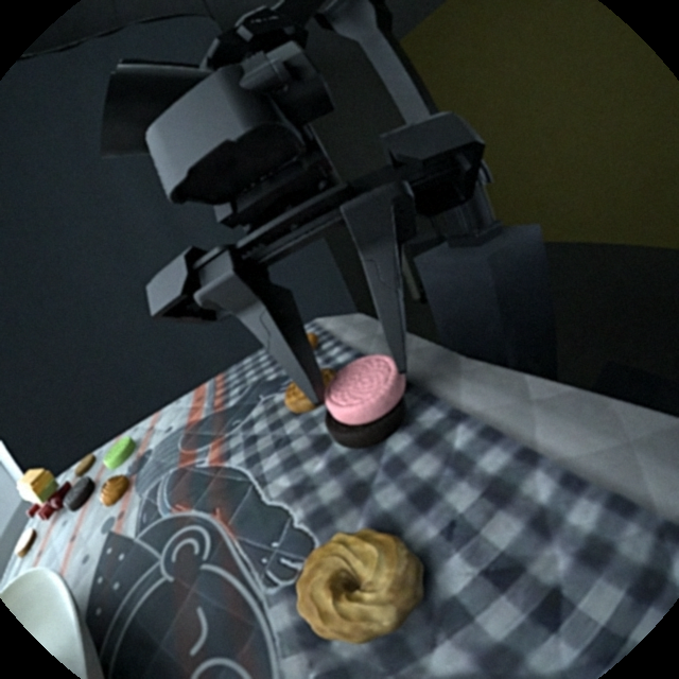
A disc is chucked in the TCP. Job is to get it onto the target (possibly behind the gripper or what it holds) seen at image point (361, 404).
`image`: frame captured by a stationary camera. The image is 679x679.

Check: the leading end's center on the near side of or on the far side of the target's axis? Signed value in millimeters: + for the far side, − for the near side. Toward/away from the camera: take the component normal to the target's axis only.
+1.7
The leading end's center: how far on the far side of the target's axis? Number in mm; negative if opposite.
+1.7
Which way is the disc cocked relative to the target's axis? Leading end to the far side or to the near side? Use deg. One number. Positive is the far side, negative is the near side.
+2.8
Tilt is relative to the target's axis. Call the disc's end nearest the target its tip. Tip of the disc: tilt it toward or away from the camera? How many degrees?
Toward, 2.8°
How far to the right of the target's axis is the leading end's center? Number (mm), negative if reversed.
+5.1
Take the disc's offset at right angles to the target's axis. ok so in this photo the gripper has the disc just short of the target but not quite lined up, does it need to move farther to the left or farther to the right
farther to the left
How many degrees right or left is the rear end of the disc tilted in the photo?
4.2° left.
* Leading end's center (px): (368, 394)
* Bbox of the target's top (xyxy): [323, 378, 400, 434]
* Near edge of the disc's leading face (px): (380, 417)
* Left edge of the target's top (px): (323, 421)
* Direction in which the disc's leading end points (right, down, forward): [0.46, 0.79, 0.41]
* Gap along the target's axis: 2.2 mm
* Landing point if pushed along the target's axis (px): (369, 397)
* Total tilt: 5.1°
